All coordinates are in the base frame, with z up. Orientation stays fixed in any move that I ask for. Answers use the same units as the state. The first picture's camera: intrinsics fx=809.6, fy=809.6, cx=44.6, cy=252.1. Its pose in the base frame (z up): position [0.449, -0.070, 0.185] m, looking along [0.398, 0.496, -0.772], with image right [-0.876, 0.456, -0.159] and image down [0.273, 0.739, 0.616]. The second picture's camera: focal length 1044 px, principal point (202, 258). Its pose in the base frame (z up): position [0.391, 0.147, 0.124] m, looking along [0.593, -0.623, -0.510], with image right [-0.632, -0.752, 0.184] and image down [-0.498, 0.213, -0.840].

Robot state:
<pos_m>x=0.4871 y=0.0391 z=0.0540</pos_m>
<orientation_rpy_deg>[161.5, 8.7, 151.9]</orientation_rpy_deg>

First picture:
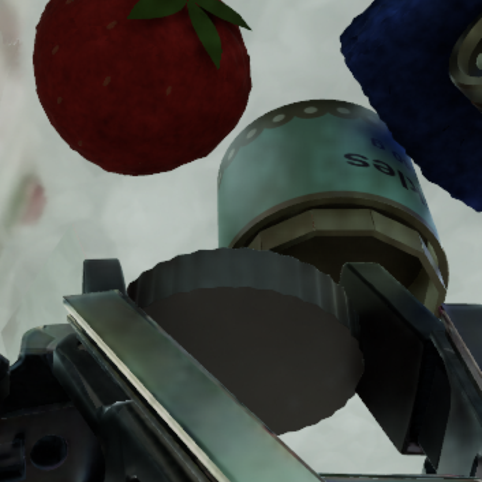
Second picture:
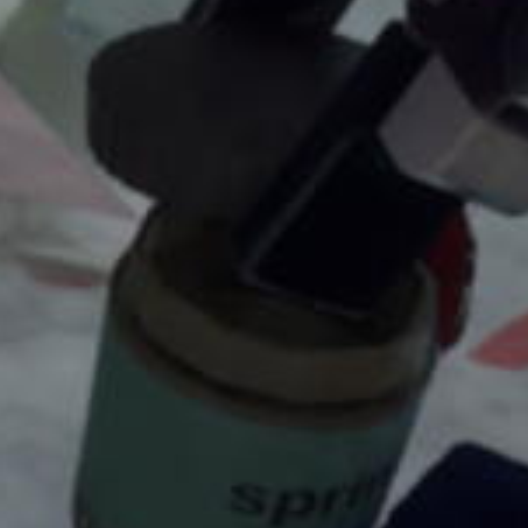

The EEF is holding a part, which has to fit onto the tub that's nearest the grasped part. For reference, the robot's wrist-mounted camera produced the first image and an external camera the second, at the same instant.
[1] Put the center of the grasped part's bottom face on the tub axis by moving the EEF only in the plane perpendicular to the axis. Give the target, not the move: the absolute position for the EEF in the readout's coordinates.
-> x=0.4681 y=0.0476 z=0.0540
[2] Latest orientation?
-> [161.5, 8.7, 151.9]
